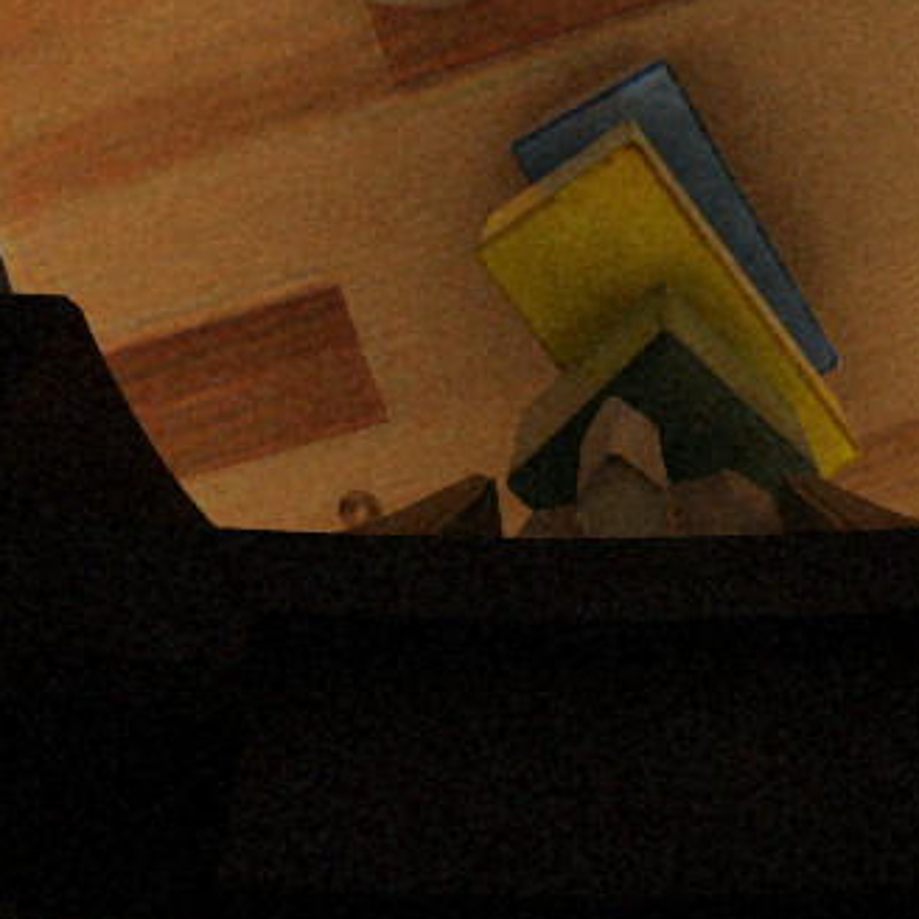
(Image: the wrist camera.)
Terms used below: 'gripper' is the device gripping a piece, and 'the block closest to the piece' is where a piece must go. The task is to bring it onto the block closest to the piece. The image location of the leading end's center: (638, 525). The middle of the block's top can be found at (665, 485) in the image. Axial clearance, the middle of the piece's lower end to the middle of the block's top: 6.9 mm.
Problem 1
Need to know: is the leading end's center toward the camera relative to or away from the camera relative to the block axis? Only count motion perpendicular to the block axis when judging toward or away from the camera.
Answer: away
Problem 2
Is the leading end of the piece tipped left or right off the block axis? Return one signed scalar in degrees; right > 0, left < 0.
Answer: +0.4
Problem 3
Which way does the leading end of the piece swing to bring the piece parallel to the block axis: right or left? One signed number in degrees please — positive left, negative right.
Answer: +0.4
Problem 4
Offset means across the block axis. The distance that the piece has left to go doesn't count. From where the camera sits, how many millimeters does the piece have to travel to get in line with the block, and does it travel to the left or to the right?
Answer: 3.8 mm, to the right
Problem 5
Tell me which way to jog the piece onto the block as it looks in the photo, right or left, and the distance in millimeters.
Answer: Right, 3.8 millimeters
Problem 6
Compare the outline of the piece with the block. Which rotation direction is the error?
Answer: Counterclockwise
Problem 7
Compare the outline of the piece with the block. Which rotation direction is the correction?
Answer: Clockwise
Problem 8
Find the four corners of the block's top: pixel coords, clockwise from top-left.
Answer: (501, 487), (666, 329), (827, 478), (664, 629)
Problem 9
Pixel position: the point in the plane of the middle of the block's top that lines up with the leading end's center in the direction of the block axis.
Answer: (636, 504)
